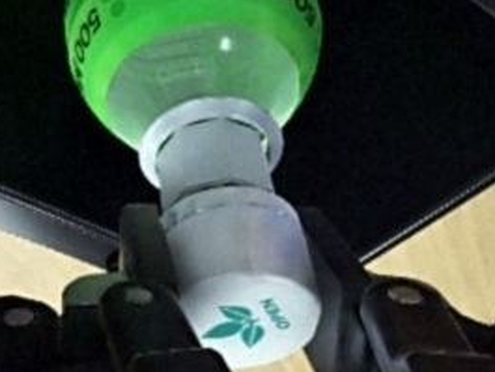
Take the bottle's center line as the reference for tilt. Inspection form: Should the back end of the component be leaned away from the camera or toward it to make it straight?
The back end should be leaned 2° away from the camera.
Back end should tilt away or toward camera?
away
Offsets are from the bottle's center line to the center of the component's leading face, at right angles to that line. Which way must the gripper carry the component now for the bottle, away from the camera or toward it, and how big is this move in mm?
Away from the camera, 3 mm.
